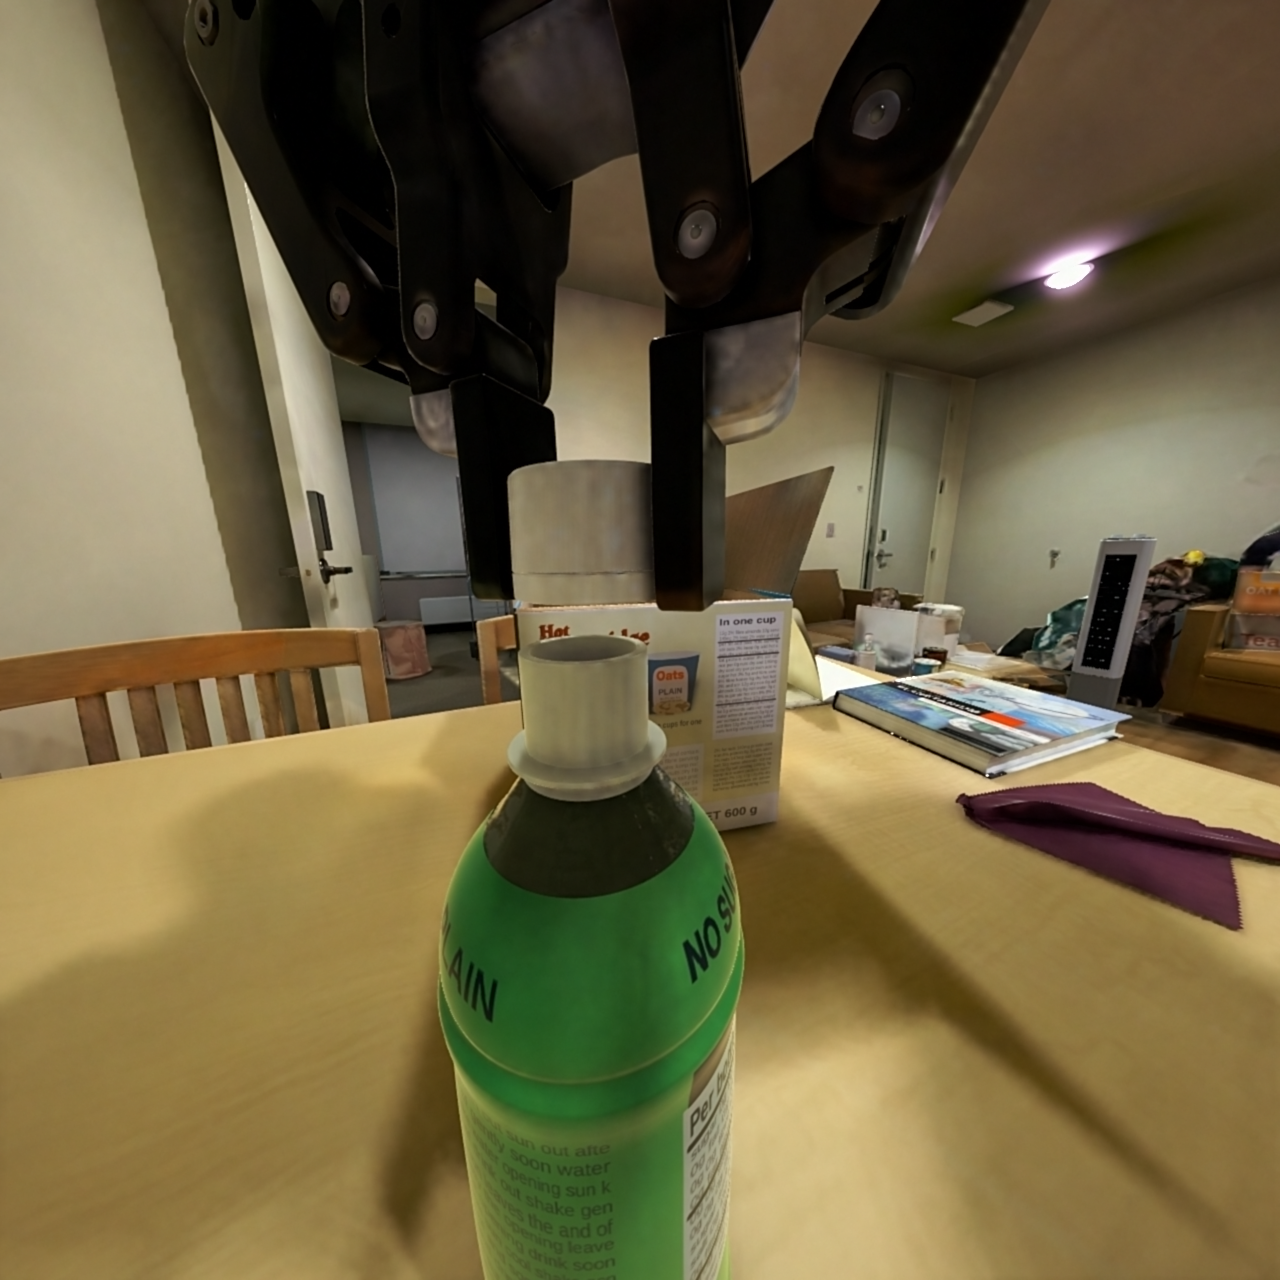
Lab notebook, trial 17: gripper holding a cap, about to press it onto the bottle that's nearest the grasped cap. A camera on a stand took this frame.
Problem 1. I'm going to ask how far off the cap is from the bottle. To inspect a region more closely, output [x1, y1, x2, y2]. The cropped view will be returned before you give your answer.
[390, 430, 700, 740]
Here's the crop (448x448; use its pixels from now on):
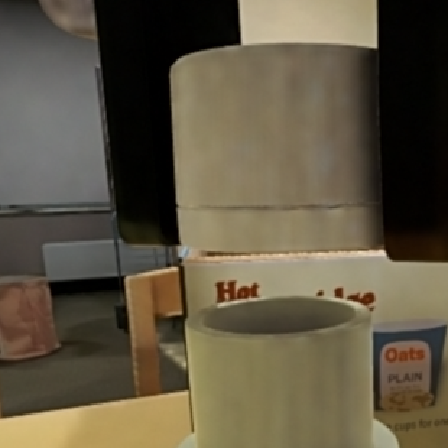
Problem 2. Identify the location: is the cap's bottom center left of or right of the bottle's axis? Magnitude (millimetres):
Right, 3.6 mm
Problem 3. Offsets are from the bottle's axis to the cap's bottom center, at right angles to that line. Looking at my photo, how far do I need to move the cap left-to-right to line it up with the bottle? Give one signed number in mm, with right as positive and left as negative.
-3.6 mm
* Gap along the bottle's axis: 10.6 mm
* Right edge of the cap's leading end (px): [420, 233]
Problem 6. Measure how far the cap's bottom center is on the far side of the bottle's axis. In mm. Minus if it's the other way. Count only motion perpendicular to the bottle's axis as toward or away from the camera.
-2.8
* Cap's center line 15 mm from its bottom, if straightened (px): [299, 116]
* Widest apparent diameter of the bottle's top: 187 px
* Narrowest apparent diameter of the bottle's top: 42 px
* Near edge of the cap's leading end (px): [308, 252]
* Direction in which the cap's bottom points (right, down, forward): [0.02, 0.98, 0.22]
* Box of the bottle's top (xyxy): [185, 294, 372, 338]
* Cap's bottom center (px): [303, 237]
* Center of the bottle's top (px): [280, 313]
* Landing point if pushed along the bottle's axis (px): [306, 317]
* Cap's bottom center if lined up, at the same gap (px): [276, 236]
